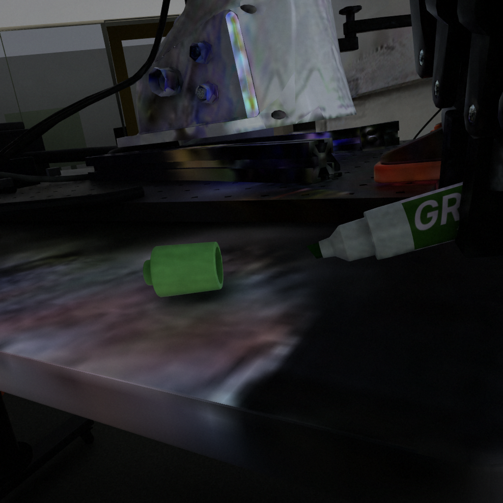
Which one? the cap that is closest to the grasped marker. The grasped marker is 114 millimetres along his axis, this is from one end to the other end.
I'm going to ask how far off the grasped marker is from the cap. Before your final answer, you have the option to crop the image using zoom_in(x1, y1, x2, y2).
zoom_in(130, 150, 360, 380)
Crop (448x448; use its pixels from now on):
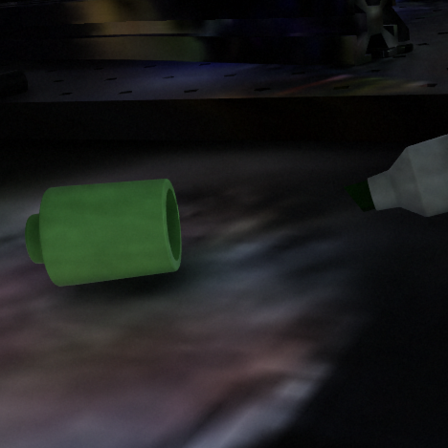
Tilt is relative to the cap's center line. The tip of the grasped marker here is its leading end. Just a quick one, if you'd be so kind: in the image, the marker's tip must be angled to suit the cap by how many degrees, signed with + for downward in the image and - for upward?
-10°
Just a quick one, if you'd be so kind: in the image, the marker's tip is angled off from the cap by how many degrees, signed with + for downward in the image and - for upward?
+10°
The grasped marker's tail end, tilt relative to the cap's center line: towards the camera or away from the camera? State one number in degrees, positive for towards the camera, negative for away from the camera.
8
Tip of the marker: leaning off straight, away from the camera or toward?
Away
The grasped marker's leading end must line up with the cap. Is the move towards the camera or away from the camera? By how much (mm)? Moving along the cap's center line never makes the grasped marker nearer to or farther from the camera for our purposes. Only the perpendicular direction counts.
Away, 1.6 mm
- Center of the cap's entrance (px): (173, 224)
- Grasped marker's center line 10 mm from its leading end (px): (402, 182)
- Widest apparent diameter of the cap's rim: 73 px
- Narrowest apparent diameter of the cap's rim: 12 px
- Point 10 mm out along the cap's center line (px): (227, 218)
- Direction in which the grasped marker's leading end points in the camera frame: [-0.94, 0.27, 0.22]
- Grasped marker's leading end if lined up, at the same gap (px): (347, 206)
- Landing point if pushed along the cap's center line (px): (171, 216)
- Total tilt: 13°
